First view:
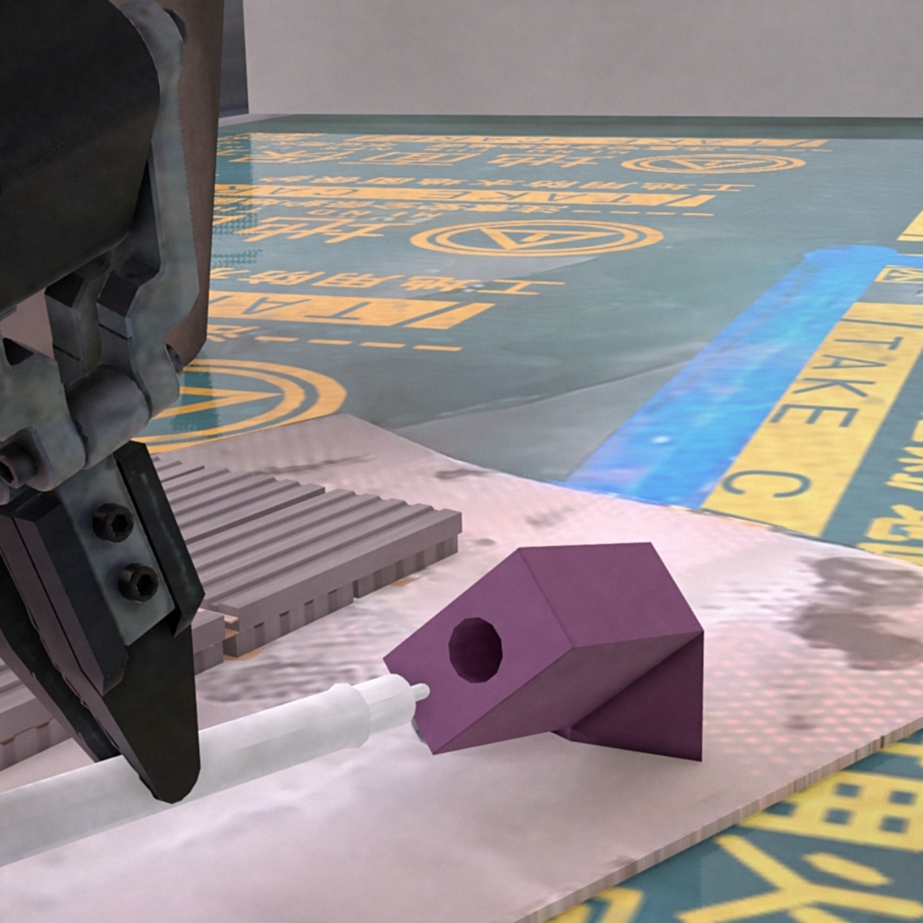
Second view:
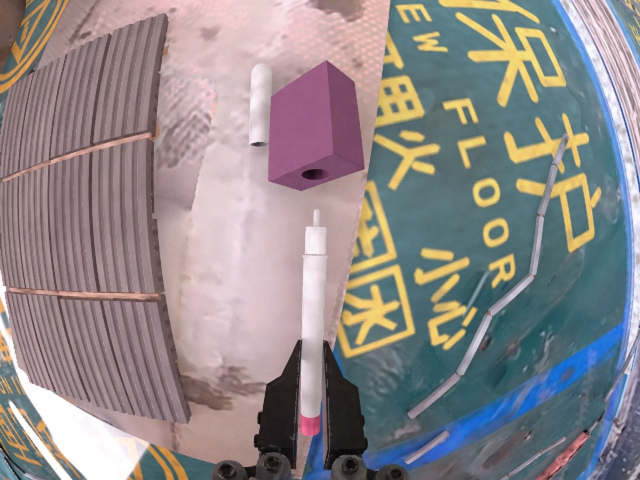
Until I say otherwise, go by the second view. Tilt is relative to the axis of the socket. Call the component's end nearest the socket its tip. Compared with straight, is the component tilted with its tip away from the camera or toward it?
It's tilted with its tip toward the camera.
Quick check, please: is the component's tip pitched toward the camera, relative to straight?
Yes
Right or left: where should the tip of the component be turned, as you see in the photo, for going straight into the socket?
left
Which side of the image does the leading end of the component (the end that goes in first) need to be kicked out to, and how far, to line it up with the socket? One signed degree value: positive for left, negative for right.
4°
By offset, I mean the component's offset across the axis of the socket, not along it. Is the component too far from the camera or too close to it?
Too far from the camera, by 6.2 mm.
